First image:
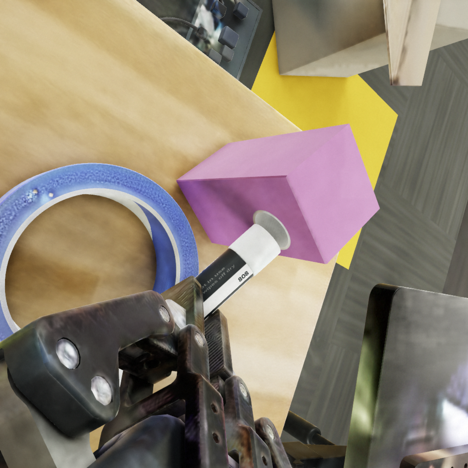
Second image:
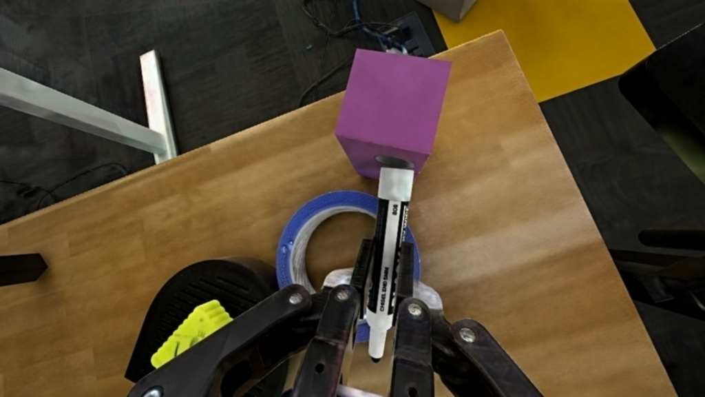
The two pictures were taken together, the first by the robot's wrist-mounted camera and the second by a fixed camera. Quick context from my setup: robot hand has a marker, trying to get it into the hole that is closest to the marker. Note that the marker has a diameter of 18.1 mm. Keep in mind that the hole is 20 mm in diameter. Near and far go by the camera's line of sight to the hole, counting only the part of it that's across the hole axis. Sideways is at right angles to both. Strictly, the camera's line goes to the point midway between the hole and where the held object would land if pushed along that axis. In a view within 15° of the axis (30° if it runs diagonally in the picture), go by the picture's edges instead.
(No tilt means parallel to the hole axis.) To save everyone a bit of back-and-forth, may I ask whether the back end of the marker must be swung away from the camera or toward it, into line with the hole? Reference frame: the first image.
Toward
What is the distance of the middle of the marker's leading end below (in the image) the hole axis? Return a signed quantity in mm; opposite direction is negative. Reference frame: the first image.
2
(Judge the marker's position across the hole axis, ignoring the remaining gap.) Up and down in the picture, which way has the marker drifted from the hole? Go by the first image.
Down
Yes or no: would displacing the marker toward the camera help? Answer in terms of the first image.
Yes
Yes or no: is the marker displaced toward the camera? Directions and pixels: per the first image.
No
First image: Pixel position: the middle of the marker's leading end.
[267, 238]
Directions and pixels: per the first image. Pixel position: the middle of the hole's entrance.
[271, 230]
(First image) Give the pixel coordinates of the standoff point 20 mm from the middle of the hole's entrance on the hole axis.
[242, 256]
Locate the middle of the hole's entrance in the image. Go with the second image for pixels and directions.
[393, 162]
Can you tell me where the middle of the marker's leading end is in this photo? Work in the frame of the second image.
[397, 168]
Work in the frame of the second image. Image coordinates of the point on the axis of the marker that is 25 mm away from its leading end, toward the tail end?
[392, 213]
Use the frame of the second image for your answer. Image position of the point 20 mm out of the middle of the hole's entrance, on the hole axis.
[384, 197]
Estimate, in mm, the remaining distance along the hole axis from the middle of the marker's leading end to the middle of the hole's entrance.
3 mm
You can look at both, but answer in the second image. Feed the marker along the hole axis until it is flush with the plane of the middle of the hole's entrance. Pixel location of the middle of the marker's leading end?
[398, 164]
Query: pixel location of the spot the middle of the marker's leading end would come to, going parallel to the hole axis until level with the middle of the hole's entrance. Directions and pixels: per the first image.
[271, 234]
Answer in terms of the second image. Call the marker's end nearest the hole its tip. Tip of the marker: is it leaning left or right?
Left.
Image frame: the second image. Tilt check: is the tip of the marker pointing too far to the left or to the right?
left
